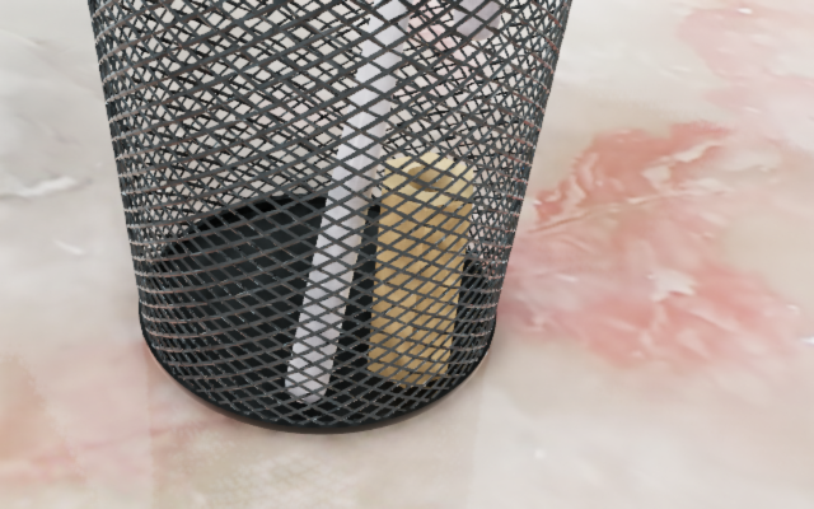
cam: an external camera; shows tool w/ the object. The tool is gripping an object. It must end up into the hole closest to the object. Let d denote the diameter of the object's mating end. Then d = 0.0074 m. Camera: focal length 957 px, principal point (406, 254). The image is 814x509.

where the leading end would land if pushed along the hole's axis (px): (456, 184)
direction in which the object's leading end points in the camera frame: [0.01, 0.78, 0.62]

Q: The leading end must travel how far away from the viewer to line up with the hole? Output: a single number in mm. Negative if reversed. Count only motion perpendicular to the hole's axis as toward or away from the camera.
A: +0.6
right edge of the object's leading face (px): (495, 39)
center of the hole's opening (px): (428, 178)

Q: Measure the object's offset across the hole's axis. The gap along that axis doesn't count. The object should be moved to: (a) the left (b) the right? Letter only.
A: a

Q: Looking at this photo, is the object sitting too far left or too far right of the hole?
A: It's sitting too far right.

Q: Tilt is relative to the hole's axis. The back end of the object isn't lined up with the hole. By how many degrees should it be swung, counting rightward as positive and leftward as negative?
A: +6°

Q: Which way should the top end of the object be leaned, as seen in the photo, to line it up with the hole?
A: Right
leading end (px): (476, 38)
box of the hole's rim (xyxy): [405, 165, 452, 192]
